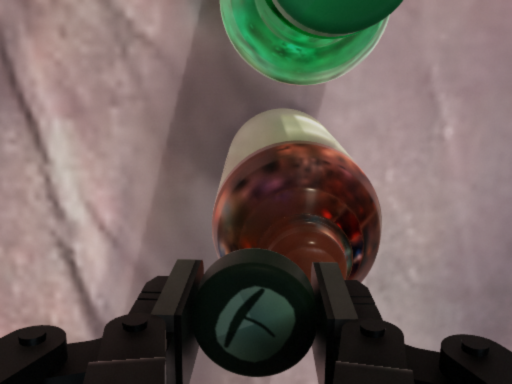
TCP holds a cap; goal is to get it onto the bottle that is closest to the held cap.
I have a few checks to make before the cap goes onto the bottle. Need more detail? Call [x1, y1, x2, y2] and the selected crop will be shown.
[160, 114, 430, 384]
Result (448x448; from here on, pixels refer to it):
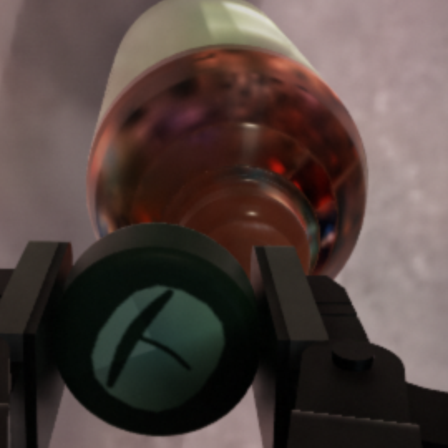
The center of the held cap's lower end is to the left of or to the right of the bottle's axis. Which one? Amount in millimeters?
14.9 mm left
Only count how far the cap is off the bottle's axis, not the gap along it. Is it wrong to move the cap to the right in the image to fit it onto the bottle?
No
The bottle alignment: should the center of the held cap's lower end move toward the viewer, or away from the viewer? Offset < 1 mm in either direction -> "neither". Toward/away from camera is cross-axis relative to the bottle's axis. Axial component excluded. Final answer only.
away
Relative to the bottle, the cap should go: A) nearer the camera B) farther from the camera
B
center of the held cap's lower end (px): (160, 308)
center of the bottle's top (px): (244, 272)
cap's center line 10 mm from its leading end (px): (159, 334)
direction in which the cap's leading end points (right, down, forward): [0.01, -0.20, 0.98]
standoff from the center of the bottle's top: 22.9 mm
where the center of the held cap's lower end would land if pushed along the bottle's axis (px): (161, 252)
